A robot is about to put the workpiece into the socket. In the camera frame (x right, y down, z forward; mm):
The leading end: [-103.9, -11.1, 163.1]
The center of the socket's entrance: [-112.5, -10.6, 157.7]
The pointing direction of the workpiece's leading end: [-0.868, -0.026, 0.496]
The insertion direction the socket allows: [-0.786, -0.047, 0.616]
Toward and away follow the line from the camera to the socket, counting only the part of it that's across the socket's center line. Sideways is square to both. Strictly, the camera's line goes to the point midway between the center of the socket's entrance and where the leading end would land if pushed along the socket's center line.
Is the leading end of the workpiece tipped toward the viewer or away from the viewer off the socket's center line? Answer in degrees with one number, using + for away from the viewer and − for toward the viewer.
-8

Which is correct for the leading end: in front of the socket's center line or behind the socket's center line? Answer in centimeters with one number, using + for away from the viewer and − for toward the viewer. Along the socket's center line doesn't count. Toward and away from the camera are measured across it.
+0.95

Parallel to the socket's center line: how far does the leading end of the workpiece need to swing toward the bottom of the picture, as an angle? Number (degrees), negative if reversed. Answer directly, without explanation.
-1
